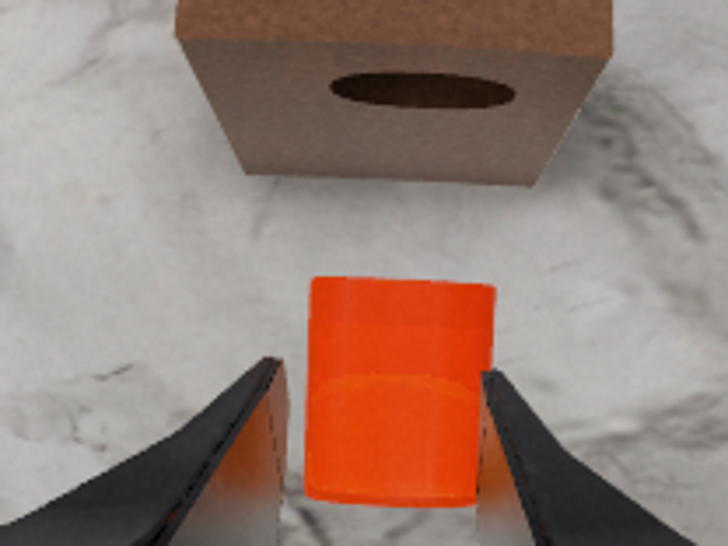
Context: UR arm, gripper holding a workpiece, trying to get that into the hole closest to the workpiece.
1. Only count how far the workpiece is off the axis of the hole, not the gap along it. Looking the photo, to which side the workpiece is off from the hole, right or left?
Left

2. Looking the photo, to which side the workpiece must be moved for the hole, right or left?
Right

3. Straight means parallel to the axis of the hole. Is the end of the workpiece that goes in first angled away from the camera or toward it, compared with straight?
toward

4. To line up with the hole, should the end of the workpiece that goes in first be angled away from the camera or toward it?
away

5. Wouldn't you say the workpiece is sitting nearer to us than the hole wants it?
Yes
